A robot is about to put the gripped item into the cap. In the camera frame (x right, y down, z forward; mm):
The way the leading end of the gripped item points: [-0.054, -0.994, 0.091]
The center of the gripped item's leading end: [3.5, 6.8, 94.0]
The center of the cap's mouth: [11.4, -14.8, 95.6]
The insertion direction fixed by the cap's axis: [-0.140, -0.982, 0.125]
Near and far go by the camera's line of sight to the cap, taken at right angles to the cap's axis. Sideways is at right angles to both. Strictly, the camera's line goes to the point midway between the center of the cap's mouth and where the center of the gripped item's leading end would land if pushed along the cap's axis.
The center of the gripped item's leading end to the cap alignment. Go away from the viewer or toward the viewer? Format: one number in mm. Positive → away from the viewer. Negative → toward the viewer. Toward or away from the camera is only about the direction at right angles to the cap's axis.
0.0
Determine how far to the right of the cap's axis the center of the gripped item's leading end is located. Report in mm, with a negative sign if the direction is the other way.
-10.9
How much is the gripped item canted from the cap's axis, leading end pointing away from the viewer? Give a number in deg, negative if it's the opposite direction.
-2
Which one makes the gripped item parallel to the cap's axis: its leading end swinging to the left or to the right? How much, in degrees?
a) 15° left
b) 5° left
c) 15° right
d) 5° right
b
